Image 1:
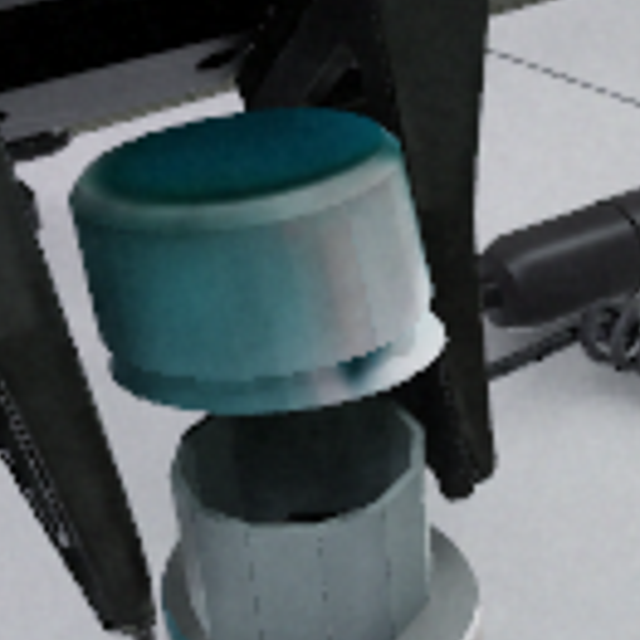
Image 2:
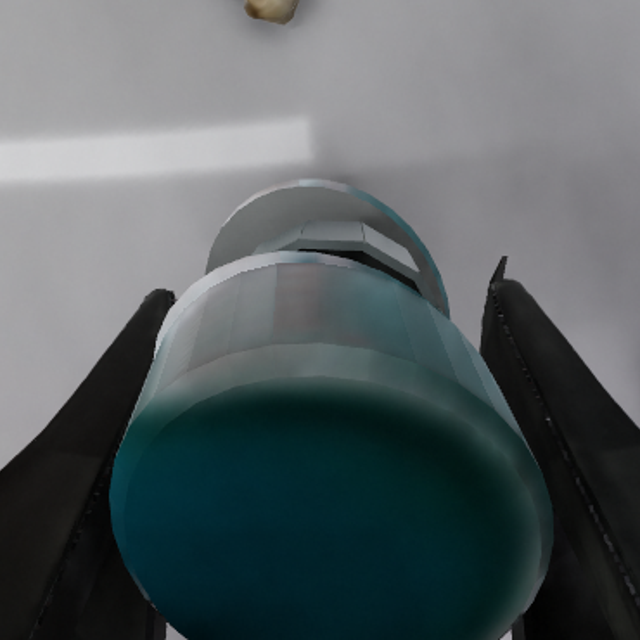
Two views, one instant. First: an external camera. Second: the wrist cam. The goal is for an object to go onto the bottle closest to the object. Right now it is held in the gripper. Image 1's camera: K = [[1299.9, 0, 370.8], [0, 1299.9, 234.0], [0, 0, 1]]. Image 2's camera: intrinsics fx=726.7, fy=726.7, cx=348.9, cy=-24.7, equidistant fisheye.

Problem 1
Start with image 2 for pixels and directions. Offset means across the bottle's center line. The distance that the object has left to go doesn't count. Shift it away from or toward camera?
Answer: Toward

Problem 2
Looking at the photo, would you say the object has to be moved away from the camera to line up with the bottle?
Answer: No

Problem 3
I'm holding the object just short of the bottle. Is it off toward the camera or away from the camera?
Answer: It's off away from the camera.

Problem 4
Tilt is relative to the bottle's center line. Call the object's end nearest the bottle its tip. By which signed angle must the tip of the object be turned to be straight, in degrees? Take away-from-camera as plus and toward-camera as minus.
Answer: +9.6°

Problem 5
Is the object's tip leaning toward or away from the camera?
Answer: It's leaning toward the camera.

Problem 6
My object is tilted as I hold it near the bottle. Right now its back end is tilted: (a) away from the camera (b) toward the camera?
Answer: a
